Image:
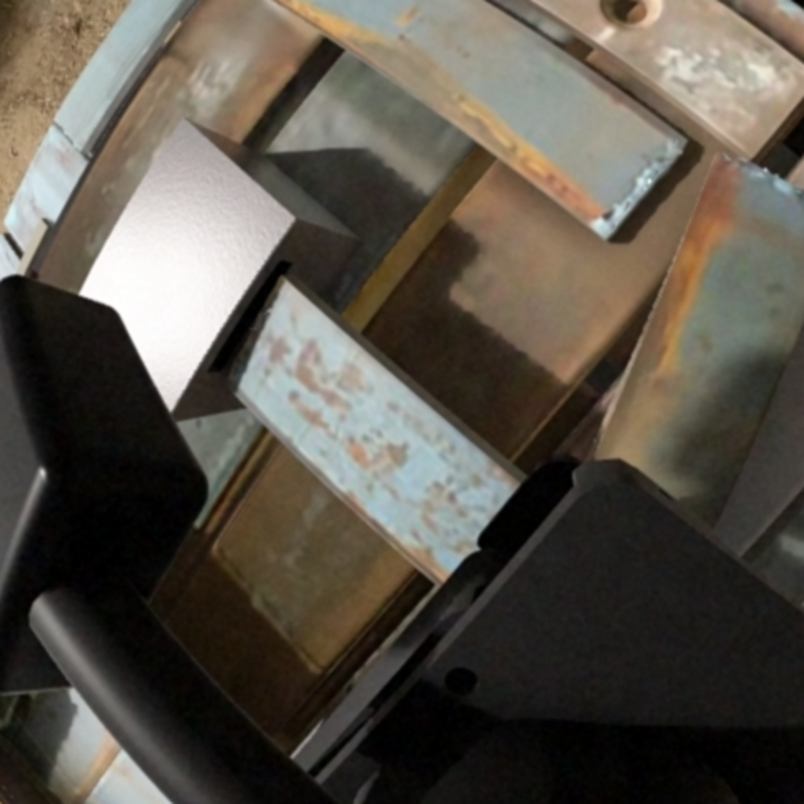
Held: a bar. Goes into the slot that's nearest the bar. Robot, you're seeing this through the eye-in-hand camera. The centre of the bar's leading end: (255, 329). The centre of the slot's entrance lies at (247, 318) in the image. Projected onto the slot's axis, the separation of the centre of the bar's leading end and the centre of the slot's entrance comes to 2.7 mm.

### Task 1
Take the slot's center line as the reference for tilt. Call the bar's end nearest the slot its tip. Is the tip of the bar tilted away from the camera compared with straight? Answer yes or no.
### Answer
yes
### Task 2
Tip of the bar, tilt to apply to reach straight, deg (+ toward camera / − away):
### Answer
4°
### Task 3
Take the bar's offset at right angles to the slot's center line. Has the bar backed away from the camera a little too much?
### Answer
Yes
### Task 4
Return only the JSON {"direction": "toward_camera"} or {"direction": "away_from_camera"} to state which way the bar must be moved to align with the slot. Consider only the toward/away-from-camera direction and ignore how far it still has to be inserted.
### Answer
{"direction": "toward_camera"}
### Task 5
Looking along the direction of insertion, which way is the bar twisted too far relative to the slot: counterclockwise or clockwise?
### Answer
counterclockwise
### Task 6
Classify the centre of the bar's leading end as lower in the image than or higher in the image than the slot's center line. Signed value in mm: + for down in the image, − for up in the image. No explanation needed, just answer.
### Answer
0.7
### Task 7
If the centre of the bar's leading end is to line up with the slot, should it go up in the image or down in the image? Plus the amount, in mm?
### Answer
Up, 0.7 mm
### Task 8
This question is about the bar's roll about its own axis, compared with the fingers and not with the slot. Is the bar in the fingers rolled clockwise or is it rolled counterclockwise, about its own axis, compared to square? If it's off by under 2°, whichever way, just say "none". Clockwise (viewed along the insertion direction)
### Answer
Counterclockwise
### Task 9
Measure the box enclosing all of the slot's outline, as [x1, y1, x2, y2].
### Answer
[206, 261, 292, 373]
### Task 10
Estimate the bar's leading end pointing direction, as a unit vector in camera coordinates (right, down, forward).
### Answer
[-0.77, -0.63, 0.12]
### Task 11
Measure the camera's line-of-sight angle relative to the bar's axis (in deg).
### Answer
60°
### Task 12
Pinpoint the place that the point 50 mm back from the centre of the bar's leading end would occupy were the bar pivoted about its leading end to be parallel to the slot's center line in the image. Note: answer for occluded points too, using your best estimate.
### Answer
(367, 436)
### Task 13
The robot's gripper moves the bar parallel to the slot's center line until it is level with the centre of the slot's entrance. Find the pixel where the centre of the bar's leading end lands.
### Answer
(250, 323)
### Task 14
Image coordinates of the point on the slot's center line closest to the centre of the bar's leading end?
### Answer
(253, 323)
